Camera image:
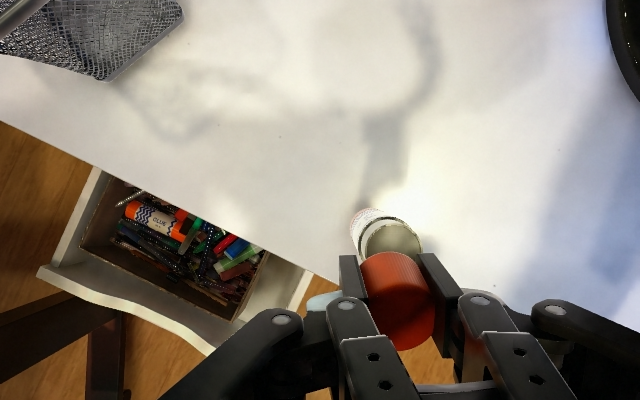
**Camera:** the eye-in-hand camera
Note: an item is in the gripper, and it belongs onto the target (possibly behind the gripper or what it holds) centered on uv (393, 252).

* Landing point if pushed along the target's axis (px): [384, 279]
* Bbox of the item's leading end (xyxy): [352, 251, 421, 312]
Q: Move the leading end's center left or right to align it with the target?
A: Right
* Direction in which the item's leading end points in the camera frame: [-0.03, -0.33, 0.94]
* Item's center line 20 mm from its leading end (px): [397, 312]
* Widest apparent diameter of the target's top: 59 px
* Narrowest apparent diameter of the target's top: 57 px
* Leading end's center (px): [386, 282]
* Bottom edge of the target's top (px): [393, 281]
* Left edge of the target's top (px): [364, 252]
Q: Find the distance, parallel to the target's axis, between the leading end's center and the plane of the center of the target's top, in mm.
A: Unclear when looking along the axis: about 0 to 14 mm. A side view would help.
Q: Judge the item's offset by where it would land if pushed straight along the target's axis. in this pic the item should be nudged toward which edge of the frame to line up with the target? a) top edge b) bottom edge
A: a
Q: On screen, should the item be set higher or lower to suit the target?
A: higher
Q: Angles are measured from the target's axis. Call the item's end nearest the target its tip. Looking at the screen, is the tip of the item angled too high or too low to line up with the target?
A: Too high
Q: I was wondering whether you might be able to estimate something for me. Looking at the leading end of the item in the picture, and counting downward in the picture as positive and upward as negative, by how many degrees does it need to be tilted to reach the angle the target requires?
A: +17°
